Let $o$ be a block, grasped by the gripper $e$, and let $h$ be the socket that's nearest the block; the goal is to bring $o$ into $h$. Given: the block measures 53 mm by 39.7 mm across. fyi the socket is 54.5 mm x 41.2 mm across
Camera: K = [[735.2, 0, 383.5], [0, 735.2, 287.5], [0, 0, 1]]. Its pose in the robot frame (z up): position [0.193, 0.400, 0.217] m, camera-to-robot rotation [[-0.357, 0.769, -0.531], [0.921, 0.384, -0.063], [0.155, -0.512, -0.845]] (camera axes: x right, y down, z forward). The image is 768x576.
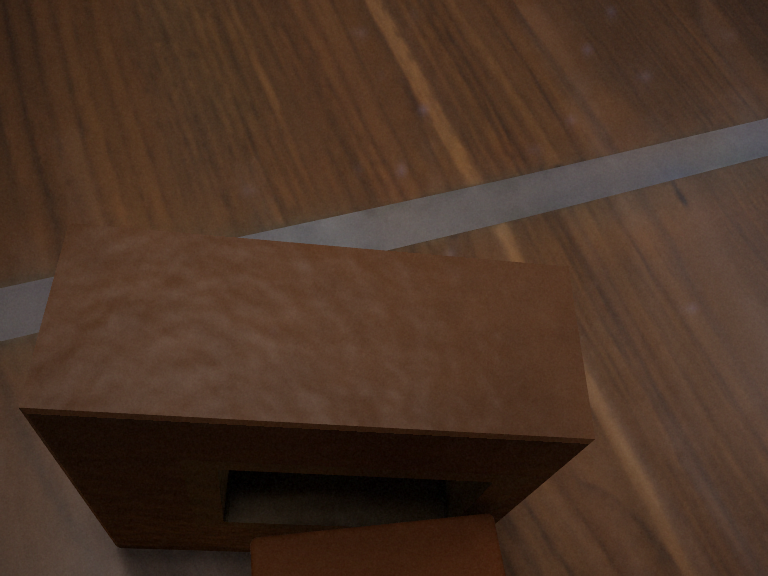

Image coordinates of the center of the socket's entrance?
x=347, y=503
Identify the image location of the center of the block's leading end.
x=364, y=546
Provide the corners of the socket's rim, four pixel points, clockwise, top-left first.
x=217, y=469, x=493, y=482, x=446, y=530, x=223, y=521
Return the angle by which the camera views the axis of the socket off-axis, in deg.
75.2
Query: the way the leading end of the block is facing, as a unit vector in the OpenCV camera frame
[-0.14, -0.85, 0.52]
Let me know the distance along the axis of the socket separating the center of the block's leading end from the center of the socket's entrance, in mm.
5.3
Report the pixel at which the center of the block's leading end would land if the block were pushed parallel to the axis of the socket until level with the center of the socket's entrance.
x=364, y=523
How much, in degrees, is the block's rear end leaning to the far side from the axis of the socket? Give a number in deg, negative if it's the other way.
-0.6
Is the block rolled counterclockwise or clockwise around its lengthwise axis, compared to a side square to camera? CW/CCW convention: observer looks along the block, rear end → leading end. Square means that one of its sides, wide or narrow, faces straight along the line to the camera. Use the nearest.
Clockwise
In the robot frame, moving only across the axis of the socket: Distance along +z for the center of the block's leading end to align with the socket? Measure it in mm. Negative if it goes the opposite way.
+16.7
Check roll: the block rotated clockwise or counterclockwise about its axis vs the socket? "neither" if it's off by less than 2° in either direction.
neither
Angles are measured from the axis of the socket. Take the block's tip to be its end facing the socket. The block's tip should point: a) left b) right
b
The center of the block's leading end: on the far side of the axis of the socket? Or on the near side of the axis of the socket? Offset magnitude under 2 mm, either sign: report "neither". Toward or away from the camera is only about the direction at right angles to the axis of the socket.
Far side
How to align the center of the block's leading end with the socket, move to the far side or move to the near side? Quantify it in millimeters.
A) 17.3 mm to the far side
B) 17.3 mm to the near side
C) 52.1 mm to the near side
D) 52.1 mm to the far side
B
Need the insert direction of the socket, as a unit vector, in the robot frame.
[-0.93, -0.36, 0.00]
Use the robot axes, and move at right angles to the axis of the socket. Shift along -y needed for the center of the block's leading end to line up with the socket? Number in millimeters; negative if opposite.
+5.8
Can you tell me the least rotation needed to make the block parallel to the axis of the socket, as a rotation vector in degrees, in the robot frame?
[-1, 1, -8]
